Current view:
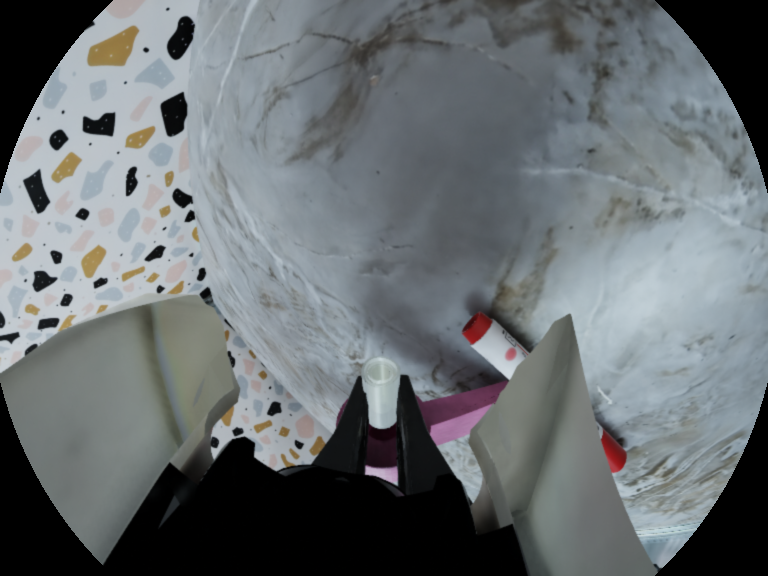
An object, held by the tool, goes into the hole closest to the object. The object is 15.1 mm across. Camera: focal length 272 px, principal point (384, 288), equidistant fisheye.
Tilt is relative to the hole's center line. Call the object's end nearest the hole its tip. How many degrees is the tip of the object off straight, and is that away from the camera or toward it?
5°, toward the camera
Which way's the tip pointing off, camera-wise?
Toward the camera.
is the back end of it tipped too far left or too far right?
right
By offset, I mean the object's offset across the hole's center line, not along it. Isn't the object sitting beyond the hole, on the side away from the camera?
Yes
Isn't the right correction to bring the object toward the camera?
Yes
